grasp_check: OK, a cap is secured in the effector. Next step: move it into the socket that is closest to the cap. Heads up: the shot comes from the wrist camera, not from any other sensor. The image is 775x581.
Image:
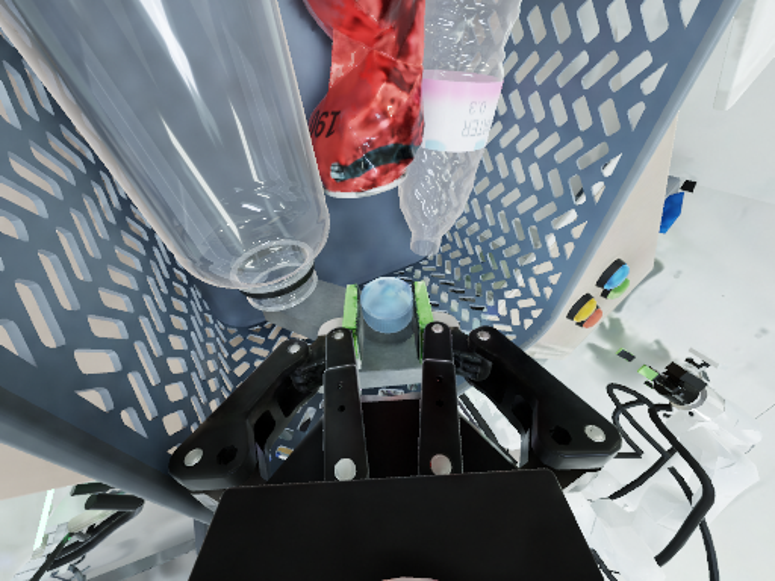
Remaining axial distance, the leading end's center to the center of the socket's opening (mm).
9.7 mm
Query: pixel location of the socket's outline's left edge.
[359, 322]
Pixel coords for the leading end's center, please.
[388, 313]
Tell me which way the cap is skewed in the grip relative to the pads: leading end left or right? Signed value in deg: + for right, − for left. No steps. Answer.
-1
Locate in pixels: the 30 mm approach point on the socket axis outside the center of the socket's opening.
[389, 287]
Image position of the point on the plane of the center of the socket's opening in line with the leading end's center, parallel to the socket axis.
[387, 324]
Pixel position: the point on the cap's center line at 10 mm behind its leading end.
[387, 303]
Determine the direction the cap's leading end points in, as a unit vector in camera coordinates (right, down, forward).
[0.02, 0.62, 0.79]
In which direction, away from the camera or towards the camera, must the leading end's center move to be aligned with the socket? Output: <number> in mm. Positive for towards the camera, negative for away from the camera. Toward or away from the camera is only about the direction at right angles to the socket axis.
-0.2
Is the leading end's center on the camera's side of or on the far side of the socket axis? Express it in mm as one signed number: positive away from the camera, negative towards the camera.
-0.2
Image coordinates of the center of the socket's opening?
[387, 323]
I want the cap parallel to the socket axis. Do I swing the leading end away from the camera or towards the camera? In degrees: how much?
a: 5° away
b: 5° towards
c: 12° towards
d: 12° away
c
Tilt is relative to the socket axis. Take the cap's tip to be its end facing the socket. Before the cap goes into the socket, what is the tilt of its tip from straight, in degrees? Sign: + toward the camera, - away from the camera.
-12°
